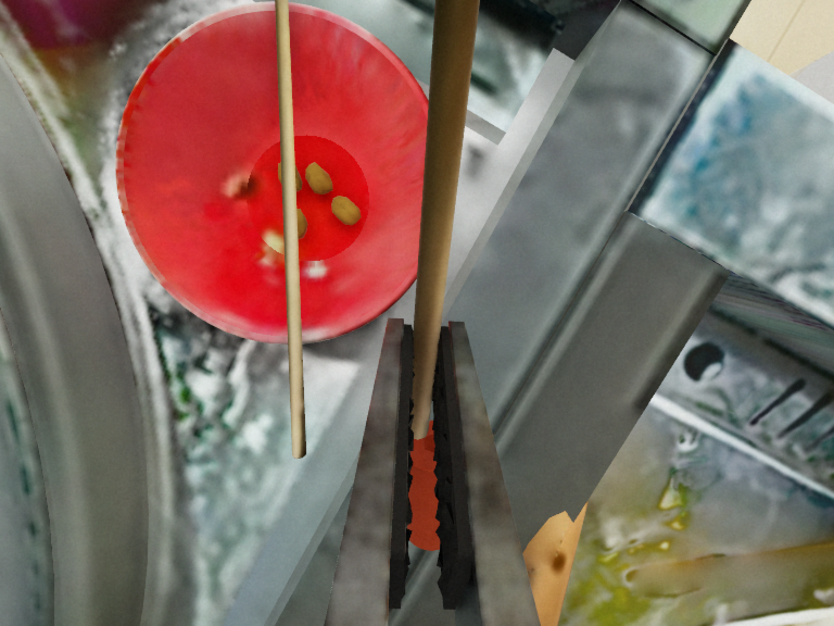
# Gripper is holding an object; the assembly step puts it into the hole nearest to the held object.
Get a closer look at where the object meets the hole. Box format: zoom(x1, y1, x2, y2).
zoom(280, 300, 490, 510)
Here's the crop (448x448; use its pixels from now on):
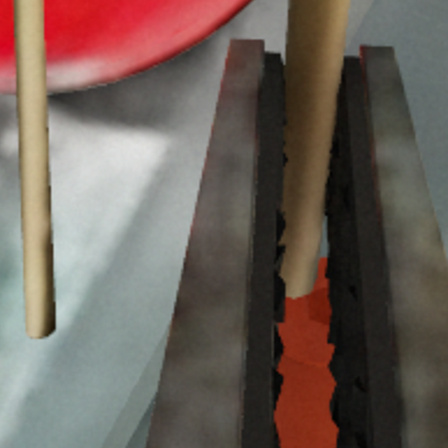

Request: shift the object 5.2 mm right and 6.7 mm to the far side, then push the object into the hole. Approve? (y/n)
No. Tilt the object's back end 3 degrees left and 11 degrees to the far side, pivoting on its leading end. Then make that move, and slide it straight in.

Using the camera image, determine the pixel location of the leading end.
x=293, y=282

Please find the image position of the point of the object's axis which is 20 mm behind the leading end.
x=301, y=192

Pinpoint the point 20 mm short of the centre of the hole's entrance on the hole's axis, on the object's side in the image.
x=329, y=207

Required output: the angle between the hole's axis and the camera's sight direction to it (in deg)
43

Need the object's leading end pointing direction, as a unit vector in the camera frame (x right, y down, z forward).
[-0.05, 0.79, 0.61]

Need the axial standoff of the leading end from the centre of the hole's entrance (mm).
11.5

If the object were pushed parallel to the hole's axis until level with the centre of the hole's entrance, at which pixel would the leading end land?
x=292, y=338

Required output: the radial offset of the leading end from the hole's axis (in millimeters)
8.5
